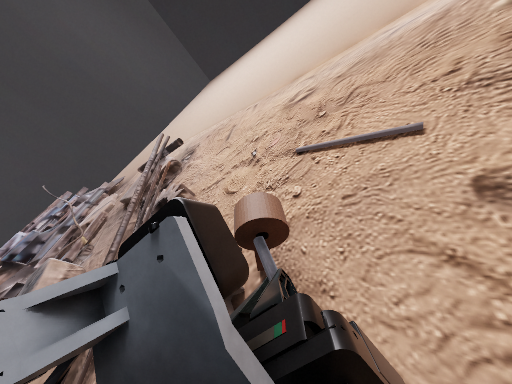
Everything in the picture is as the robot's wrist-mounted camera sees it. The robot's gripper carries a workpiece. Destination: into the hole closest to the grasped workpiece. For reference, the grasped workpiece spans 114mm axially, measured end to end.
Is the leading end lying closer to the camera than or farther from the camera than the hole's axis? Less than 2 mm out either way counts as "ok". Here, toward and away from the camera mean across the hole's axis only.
closer

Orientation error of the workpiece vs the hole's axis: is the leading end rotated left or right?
left

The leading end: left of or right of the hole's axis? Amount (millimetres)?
5 mm left

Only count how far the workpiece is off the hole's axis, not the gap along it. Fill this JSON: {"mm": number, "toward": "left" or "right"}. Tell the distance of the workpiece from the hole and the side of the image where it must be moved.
{"mm": 5, "toward": "right"}
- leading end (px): [258, 239]
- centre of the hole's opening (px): [262, 236]
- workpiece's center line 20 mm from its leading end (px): [265, 255]
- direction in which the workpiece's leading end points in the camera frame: [-0.35, -0.64, 0.69]
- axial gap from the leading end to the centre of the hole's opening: 6 mm
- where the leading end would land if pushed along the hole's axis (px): [257, 234]
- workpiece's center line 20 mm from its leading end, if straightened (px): [260, 256]
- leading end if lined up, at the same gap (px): [263, 241]
